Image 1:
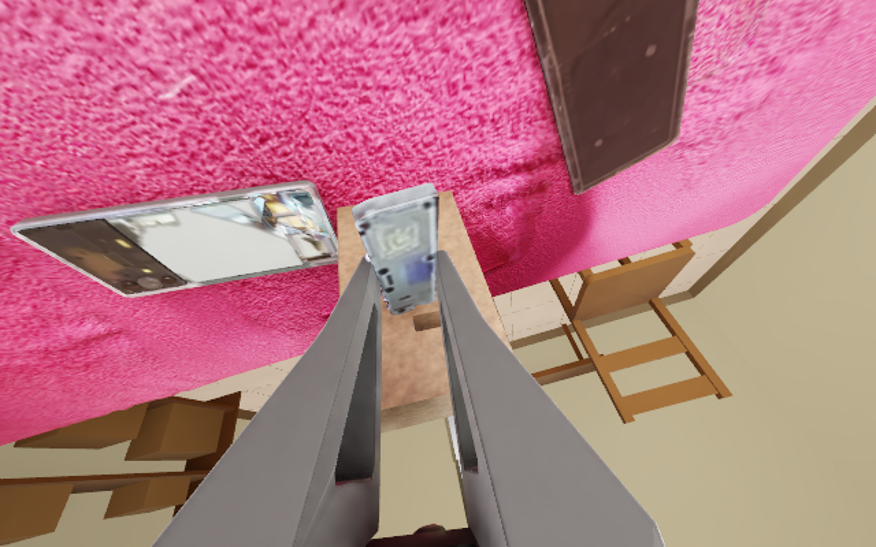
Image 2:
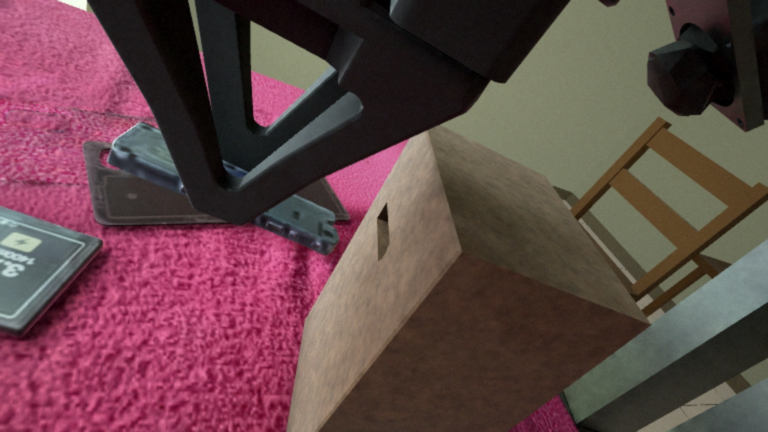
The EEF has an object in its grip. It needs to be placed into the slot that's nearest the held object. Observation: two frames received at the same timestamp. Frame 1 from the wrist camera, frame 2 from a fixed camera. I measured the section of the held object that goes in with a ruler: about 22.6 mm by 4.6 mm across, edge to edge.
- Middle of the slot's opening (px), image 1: (438, 318)
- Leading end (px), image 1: (413, 305)
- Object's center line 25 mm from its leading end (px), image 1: (408, 278)
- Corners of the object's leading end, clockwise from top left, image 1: (392, 307), (431, 294), (434, 303), (394, 316)
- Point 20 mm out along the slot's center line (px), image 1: (437, 298)
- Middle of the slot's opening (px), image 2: (382, 231)
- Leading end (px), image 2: (336, 235)
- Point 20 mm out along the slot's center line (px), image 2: (331, 211)
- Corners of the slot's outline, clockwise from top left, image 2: (387, 201), (389, 246), (378, 264), (376, 218)
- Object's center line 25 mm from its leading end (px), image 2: (264, 203)
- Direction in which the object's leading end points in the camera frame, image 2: [0.84, 0.41, 0.35]
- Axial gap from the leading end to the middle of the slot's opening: 17 mm
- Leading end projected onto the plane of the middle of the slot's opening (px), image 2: (382, 251)
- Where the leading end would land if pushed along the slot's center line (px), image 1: (416, 322)
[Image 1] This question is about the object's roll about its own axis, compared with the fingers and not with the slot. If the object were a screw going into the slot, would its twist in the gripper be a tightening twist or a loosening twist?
It would be a loosening twist of 15 degrees.
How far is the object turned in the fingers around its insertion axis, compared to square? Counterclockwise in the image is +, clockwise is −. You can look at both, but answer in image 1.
15°
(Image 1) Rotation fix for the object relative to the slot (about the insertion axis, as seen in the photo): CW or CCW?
CW
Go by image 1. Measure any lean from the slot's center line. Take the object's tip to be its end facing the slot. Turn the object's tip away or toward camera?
toward
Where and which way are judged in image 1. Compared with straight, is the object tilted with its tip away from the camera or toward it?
It's tilted with its tip away from the camera.
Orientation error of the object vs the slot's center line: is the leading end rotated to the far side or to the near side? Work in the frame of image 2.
Far side
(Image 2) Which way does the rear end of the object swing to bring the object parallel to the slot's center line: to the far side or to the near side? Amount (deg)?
4° to the far side
